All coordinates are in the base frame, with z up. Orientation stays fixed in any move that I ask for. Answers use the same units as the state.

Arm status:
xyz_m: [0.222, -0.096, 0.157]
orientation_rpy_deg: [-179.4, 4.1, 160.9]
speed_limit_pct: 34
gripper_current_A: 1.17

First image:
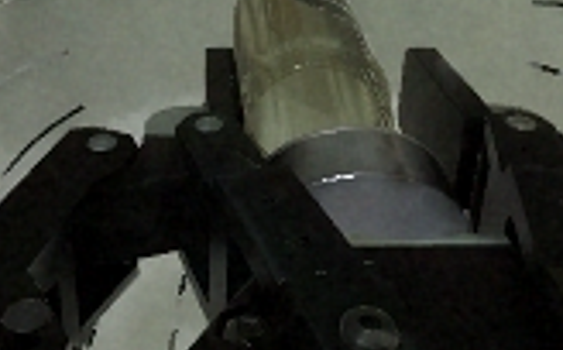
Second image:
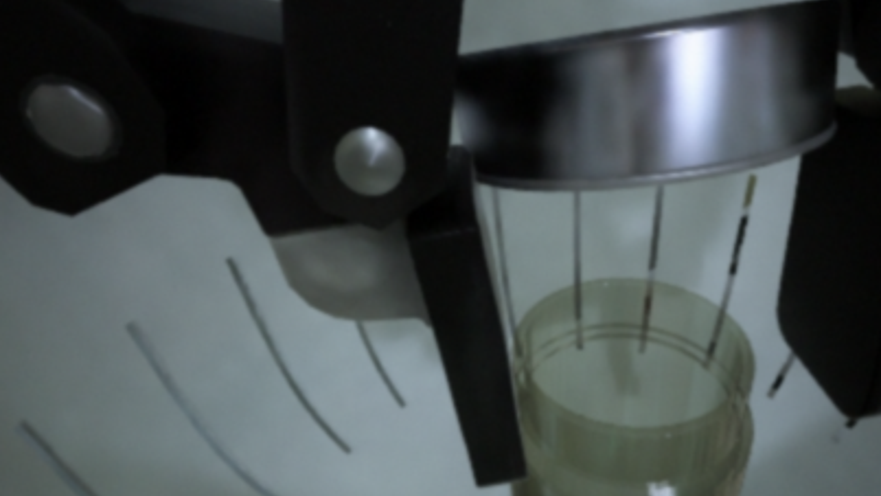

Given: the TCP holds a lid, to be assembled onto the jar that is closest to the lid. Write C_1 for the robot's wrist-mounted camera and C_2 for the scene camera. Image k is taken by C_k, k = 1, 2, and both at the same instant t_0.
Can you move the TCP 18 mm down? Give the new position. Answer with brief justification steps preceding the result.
Now at [0.222, -0.096, 0.157]
Move by [0.000, 0.000, -0.018]
x: 0.222 + 0.000 = 0.222
y: -0.096 + 0.000 = -0.096
z: 0.157 - 0.018 = 0.139
Answer: [0.222, -0.096, 0.139]
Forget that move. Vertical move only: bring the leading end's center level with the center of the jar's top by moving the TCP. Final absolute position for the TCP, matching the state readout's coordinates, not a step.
[0.222, -0.096, 0.124]
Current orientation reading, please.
[-179.4, 4.1, 160.9]
